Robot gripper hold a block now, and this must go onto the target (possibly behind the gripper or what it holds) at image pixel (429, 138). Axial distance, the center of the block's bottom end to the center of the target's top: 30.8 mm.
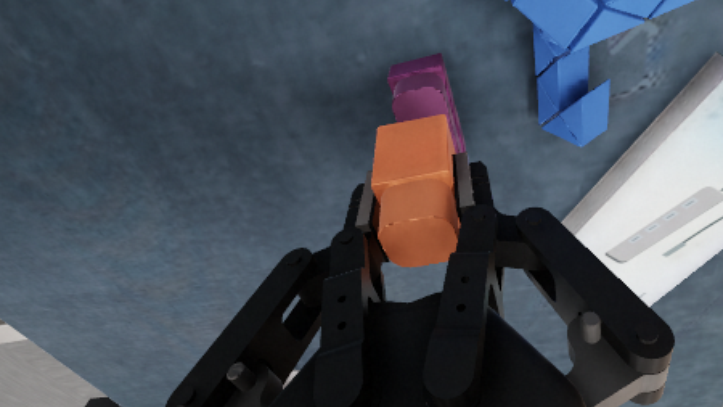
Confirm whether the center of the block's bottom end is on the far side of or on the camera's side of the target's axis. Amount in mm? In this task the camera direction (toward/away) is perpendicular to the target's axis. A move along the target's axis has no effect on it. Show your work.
Leading end at [428, 170], target at [429, 138]
Gap along the axis ≈ 30.8 mm
Pushed straight on, it lands at [428, 138]
Its miss has a component of 0.5 px towards the camera
Scale that way ≈ 1.55 px/mm
Offset = 0.5 / 1.55 = 0.3 mm
=> camera's side, 0.3 mm
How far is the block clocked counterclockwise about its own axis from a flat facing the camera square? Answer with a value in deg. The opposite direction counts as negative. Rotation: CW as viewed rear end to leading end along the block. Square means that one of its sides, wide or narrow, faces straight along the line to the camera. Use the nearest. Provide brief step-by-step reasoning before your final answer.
Across its leading end, its midline runs from [397, 176] to [459, 164]
Square to the camera, that would run from [396, 171] to [459, 169]
So it's rolled about 13° counterclockwise
=> +13
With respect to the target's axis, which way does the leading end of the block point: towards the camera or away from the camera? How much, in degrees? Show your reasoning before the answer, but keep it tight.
Leading end at [428, 170]
50 mm back along its center line: [430, 254]
If it were straight, that would be at [426, 244]
The difference has a component of 10.7 px away from the camera
At about 1.74 px/mm, that's 10.7 / 1.74 = 6.1 mm
Its rear end leans asin(6.1 / 50) = 7° that way, so its leading end points towards the camera
=> towards, 7°
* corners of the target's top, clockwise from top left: [386, 96], [440, 82], [466, 175], [419, 185]
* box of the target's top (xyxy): [386, 82, 466, 185]
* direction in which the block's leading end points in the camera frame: [-0.06, -0.69, 0.72]
